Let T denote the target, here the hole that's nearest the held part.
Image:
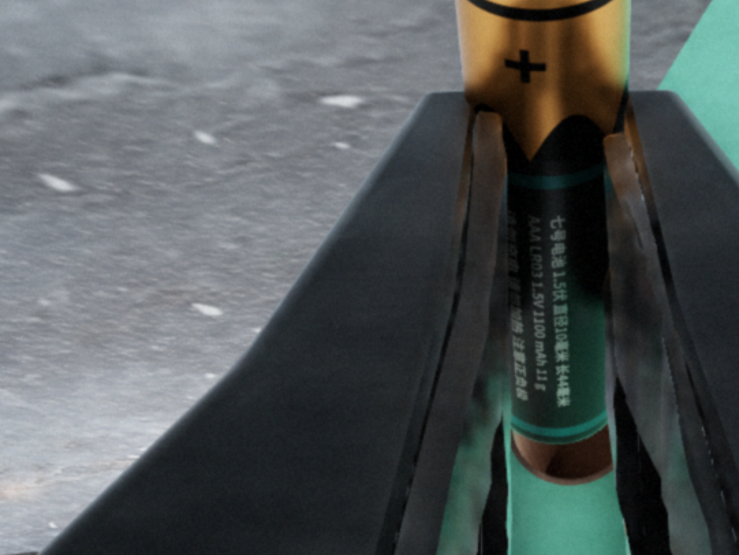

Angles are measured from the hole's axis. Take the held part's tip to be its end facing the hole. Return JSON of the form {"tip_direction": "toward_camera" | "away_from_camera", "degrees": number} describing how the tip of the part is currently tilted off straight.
{"tip_direction": "toward_camera", "degrees": 12}
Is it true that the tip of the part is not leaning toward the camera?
No
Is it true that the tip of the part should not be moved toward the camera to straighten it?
Yes
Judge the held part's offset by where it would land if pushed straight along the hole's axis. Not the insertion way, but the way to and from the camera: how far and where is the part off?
1.9 mm too close to the camera
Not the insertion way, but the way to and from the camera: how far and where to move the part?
1.9 mm farther from the camera
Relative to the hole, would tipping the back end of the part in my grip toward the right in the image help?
No
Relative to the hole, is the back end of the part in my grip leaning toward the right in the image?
Yes
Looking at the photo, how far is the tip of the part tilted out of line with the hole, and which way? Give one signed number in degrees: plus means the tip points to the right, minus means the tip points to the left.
-11°
